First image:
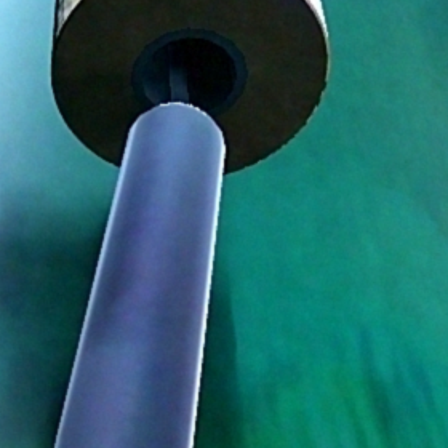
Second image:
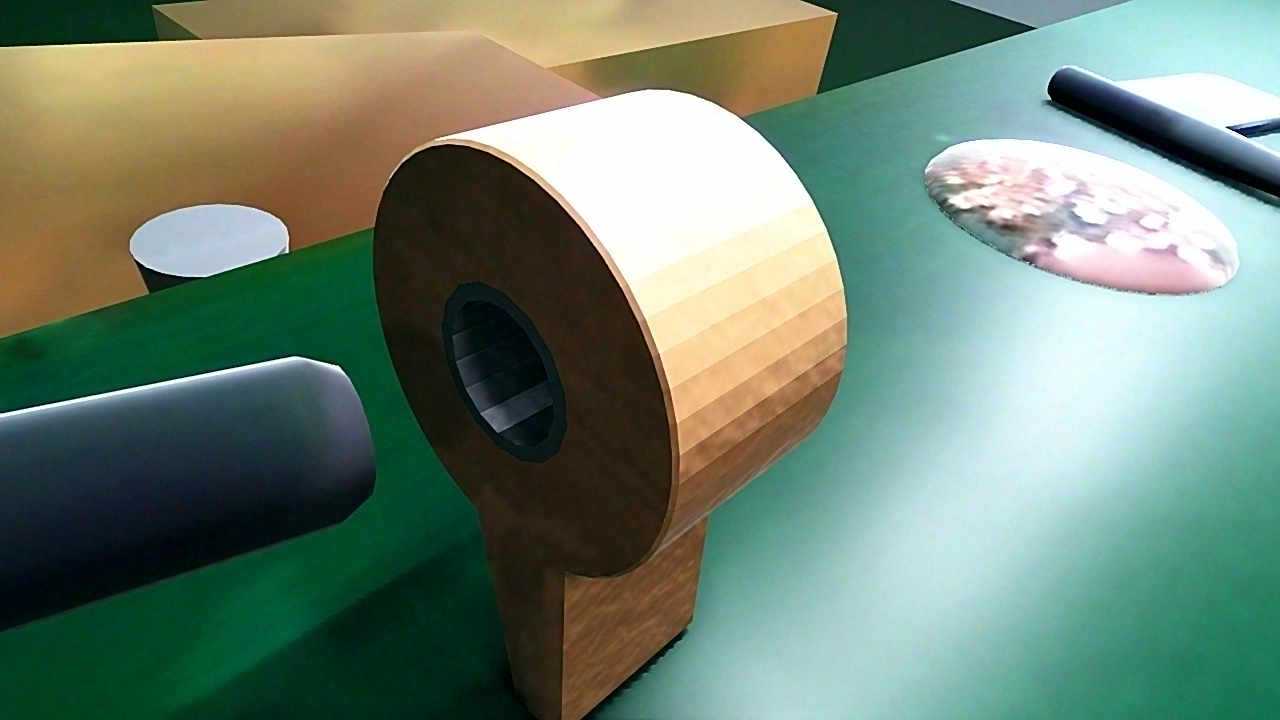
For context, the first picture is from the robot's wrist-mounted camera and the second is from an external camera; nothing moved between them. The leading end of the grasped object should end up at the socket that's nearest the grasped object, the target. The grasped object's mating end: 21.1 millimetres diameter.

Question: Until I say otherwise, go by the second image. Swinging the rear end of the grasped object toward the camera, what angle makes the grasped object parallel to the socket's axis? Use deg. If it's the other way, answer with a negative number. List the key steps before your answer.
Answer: If it were straight, the grasped object would be seen about 70° from end-on
It's seen about 74° from end-on
Its rear end leans 74 - 70 = 4° away from the camera, so its leading end points toward the camera
Final answer: 4
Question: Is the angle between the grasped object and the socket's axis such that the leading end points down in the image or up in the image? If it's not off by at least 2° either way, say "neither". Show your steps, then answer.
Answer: Leading end at (348, 433)
20 mm back along its center line: (170, 478)
If it were straight, that would be at (184, 509)
The difference has a component of 33.6 px up in the image
At about 9.04 px/mm, that's 33.6 / 9.04 = 3.7 mm
Its rear end leans asin(3.7 / 20) = 11° that way, so its leading end points down in the image
Final answer: down
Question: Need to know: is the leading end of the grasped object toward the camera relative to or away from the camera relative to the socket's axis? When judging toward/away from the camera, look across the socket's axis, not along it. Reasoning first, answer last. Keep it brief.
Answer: The second image: leading end at (348, 433), socket at (500, 374)
The first image: leading end at (177, 137), socket at (189, 77)
Let g be the gap along the axis, d the offset away from the second image's camera, and s the offset downward in the second image
s ≈ -1.7 mm
In the second image it looks 20.2 mm out along the axis: 0.86 g + 0.5 d = 20.2
In the first image it looks -3.5 mm across the axis (right is positive): -0.93 d + 0.37 s = -3.5
Solving: g = 21.7 mm, d = 3.1 mm
Final answer: away
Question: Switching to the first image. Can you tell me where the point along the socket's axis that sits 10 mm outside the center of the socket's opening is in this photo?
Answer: (190, 104)
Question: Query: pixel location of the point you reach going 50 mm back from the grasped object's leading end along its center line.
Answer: (152, 277)
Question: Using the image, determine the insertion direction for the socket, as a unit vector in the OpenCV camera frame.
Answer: [0.03, -0.75, 0.66]
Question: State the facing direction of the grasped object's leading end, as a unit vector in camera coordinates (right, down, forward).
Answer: [0.16, -0.65, 0.75]
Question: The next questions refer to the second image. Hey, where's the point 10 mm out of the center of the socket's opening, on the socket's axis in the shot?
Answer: (440, 403)
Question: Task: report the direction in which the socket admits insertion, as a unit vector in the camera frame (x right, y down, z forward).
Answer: [0.68, -0.37, 0.63]
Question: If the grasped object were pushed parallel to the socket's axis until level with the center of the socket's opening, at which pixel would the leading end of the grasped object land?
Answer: (485, 369)
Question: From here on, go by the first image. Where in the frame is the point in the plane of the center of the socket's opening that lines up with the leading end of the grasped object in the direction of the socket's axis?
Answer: (174, 77)
